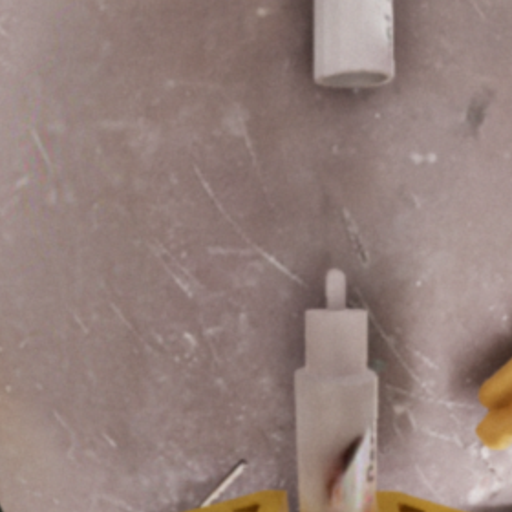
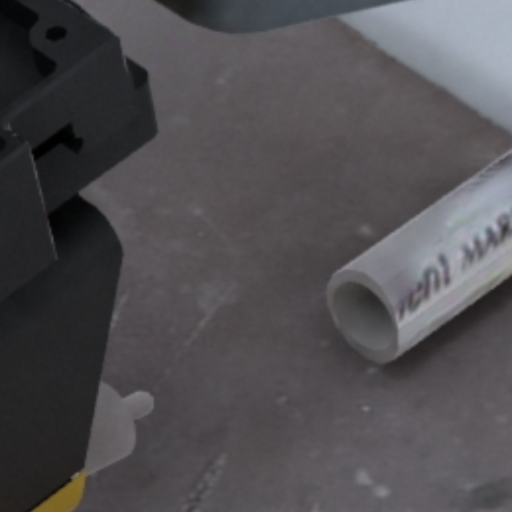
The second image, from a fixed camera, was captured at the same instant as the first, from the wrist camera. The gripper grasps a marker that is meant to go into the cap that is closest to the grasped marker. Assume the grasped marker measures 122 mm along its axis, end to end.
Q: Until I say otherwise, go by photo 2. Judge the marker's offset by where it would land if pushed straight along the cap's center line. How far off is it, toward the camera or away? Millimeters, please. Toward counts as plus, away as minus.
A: +3.4 mm

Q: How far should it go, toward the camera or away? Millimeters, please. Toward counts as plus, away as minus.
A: -3.4 mm

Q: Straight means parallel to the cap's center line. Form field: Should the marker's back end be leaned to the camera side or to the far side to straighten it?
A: The back end should be leaned 10° to the far side.

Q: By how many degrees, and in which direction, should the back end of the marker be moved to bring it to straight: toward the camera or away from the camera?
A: 10°, away from the camera

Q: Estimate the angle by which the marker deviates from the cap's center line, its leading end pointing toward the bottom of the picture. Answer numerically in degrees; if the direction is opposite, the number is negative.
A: +8

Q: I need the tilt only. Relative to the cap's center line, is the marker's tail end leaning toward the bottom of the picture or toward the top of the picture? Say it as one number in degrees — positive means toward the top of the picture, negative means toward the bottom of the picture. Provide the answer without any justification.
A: +8
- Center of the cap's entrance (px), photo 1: (354, 79)
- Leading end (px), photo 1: (335, 268)
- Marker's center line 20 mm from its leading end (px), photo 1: (336, 378)
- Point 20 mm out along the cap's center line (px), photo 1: (353, 182)
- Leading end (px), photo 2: (150, 398)
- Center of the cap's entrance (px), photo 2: (363, 315)
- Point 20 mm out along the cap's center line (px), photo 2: (257, 390)
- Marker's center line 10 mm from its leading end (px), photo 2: (94, 425)
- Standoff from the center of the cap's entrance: 35.3 mm
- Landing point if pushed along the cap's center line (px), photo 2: (342, 265)
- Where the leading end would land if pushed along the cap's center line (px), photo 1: (335, 70)

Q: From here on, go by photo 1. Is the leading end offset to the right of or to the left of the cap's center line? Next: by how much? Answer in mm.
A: 3.3 mm left

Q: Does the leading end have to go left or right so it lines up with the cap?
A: Right
